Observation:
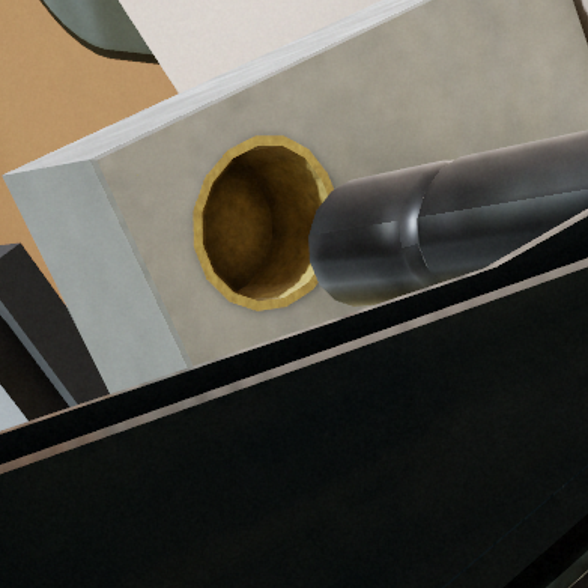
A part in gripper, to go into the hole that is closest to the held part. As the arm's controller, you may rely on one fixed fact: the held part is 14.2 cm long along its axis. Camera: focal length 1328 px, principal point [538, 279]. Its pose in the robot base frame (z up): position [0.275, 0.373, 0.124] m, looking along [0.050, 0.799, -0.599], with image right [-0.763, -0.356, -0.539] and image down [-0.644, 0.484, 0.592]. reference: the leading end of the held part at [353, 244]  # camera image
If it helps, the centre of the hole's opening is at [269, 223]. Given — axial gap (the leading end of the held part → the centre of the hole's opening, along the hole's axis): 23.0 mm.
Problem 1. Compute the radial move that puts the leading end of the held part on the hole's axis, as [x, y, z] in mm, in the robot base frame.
[-1.7, 1.2, -8.4]
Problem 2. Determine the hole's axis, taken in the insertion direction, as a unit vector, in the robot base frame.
[0.57, 0.82, 0.00]
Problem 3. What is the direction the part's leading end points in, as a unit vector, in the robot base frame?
[0.53, 0.85, 0.02]
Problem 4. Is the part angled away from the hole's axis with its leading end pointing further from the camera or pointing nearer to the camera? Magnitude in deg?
further, 0.3°
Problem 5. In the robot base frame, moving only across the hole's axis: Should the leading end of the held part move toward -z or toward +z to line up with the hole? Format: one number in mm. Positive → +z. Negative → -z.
-8
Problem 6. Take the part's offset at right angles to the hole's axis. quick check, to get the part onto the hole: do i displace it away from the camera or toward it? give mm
away from the camera, 8 mm
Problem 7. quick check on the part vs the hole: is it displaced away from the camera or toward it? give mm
toward the camera, 8 mm
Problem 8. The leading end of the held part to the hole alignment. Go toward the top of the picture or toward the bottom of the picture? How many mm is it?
up, 3 mm
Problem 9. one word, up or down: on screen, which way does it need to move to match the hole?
up
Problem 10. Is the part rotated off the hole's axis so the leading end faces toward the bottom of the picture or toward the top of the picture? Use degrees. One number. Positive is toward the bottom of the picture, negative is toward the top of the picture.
2.8
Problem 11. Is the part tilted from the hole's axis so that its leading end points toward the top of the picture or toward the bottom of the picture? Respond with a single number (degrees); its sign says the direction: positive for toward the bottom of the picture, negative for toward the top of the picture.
2.8
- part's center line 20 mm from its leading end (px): [527, 217]
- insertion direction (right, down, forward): [-0.73, 0.03, 0.68]
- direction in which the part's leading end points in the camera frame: [-0.72, 0.08, 0.69]
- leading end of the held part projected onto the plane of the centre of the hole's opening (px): [198, 255]
